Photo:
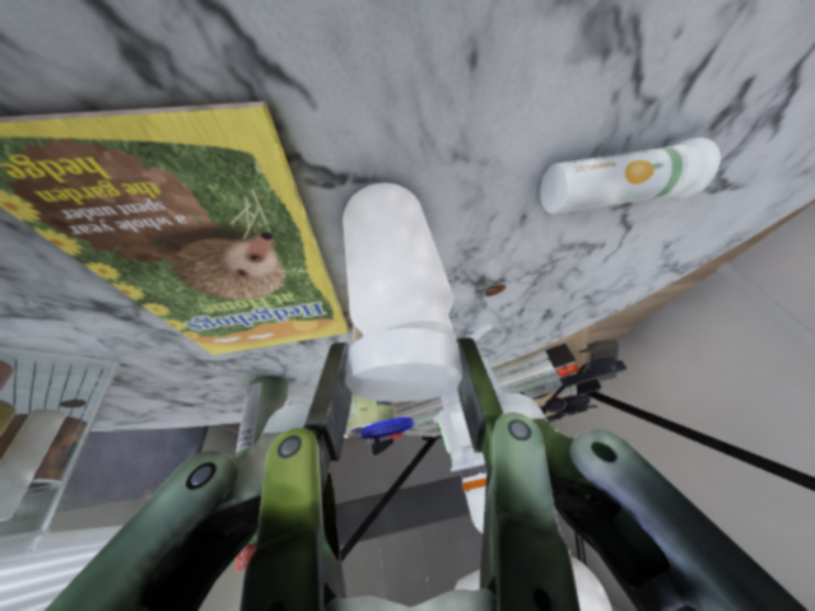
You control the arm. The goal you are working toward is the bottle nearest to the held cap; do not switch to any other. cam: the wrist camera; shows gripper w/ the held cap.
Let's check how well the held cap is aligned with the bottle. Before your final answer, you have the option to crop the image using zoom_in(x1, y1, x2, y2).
zoom_in(310, 250, 490, 430)
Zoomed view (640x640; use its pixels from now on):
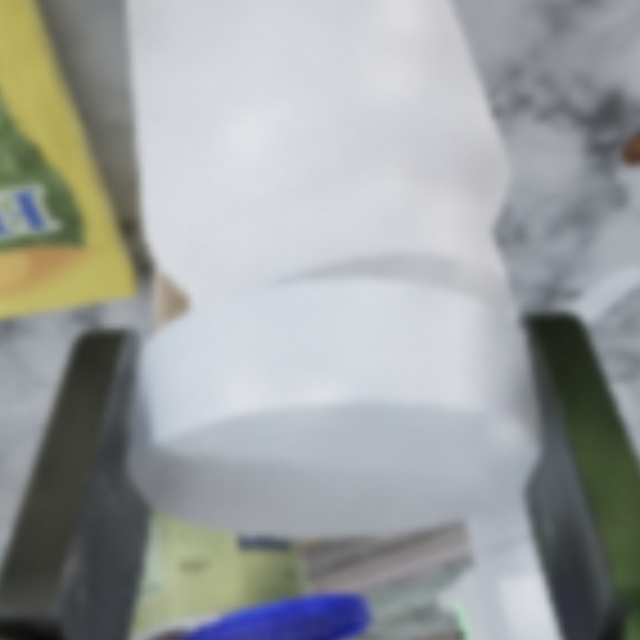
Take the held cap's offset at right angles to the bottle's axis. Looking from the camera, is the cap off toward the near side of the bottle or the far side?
Near side
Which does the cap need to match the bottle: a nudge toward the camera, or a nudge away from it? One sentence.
It needs a nudge away from the camera.
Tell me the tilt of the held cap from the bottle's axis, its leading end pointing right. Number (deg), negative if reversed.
+8
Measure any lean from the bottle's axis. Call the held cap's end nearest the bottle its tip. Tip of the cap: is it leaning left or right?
Right.
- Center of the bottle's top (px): (357, 341)
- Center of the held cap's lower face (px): (335, 376)
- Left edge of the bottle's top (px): (198, 374)
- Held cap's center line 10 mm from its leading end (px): (339, 457)
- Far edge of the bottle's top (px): (368, 402)
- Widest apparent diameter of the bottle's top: 324 px
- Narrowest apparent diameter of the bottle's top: 143 px
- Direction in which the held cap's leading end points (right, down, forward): [-0.05, -0.82, 0.57]
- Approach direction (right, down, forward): [-0.19, -0.80, 0.56]
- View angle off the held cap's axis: 66 deg
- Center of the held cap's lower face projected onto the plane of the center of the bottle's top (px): (326, 331)
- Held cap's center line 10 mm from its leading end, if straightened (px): (351, 456)
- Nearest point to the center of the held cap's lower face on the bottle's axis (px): (367, 385)
